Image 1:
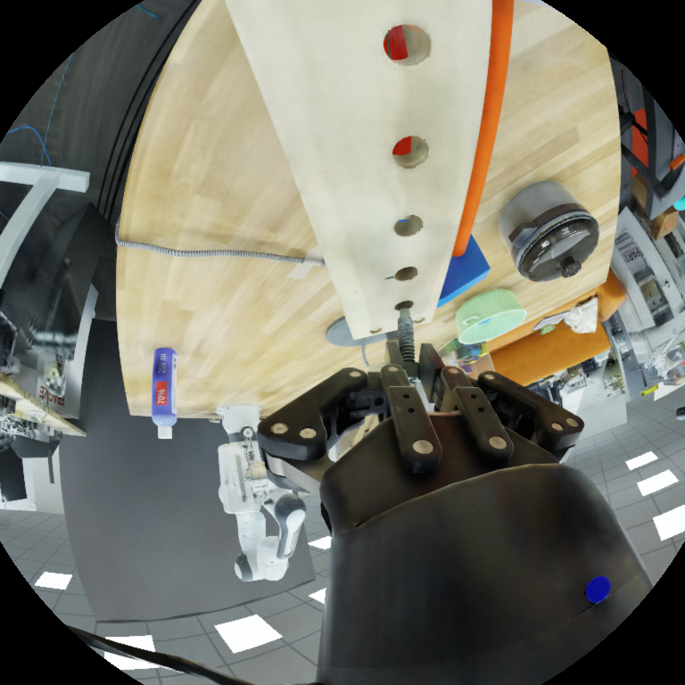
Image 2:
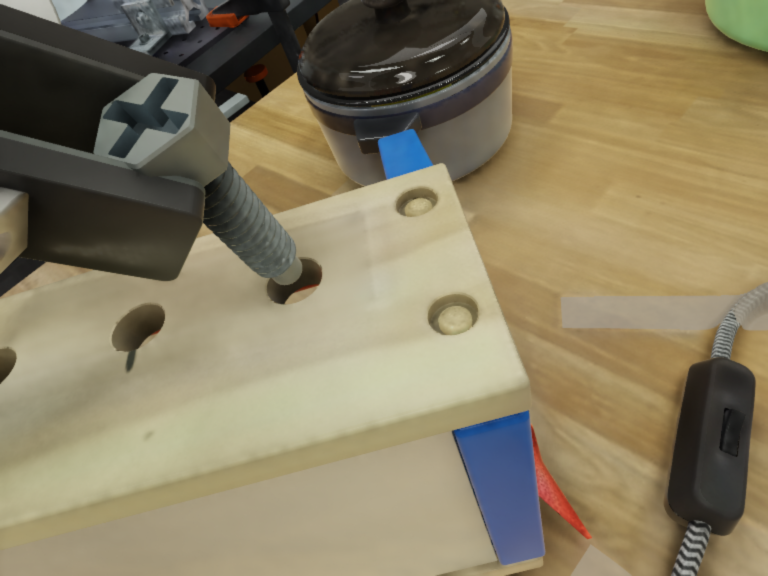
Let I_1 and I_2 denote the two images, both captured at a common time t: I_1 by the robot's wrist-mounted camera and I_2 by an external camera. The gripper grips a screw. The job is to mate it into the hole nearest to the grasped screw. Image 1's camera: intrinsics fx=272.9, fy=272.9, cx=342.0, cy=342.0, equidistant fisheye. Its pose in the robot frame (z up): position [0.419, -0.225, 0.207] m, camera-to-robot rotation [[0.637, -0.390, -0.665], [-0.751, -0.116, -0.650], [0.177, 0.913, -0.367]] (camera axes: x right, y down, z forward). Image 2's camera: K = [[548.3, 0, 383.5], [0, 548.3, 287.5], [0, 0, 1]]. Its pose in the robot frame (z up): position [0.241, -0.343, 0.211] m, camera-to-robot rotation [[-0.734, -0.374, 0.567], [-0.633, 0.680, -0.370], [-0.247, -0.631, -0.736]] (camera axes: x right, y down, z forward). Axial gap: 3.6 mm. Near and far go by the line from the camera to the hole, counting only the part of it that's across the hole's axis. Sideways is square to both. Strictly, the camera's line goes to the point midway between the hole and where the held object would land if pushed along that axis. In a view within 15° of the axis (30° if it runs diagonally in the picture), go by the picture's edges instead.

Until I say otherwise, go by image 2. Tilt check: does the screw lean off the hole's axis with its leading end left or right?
Right

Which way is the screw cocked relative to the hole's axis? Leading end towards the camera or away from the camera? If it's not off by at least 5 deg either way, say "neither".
Away
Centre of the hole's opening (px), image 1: (404, 305)
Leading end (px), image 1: (404, 310)
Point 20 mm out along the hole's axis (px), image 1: (411, 331)
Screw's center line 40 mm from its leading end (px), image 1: (406, 364)
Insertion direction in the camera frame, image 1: [-0.18, -0.91, 0.37]
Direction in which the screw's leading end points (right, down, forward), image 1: [0.06, -0.91, 0.40]
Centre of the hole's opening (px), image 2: (293, 280)
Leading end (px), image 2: (288, 271)
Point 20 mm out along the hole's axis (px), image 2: (258, 219)
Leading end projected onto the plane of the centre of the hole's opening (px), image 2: (294, 281)
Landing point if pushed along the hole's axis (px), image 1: (403, 306)
